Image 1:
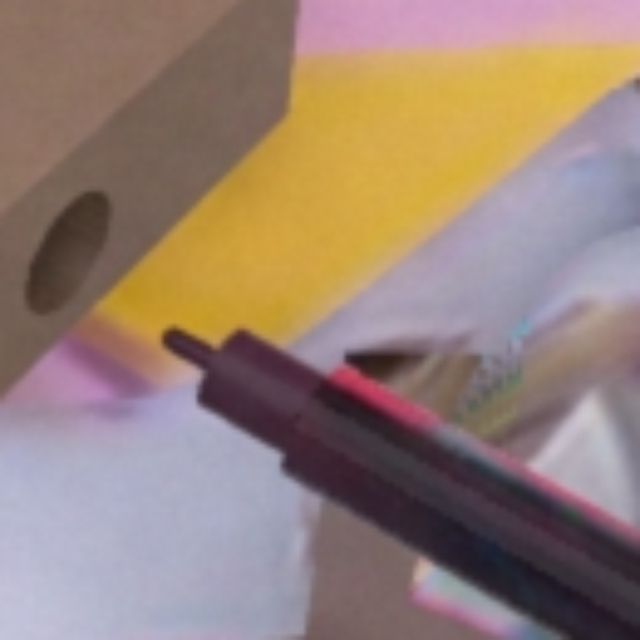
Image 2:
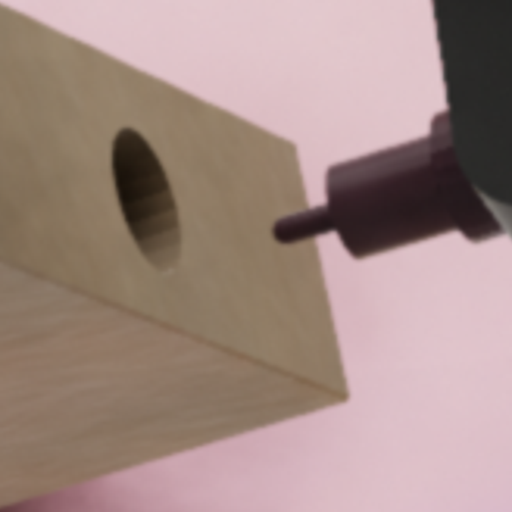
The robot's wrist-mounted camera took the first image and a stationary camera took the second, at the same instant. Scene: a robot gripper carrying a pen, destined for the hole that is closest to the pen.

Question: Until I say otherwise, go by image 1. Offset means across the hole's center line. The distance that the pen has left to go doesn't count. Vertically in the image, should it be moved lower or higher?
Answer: Higher
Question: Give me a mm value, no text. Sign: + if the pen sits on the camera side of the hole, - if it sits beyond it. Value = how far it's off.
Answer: -5.8
